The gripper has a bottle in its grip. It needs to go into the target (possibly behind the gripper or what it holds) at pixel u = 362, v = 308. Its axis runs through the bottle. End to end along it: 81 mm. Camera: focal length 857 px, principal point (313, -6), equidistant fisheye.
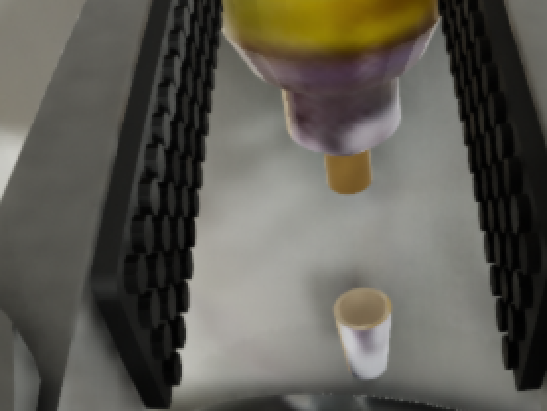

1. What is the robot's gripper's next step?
It's lined up and straight, so slide it straight in.
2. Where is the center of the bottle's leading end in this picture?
(349, 179)
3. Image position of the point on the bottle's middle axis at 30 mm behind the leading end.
(333, 15)
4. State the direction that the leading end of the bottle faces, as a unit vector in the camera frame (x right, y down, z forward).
[0.10, 0.90, 0.43]
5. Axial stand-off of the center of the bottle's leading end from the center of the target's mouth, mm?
30.0 mm
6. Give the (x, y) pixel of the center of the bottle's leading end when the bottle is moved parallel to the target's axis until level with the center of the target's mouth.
(361, 308)
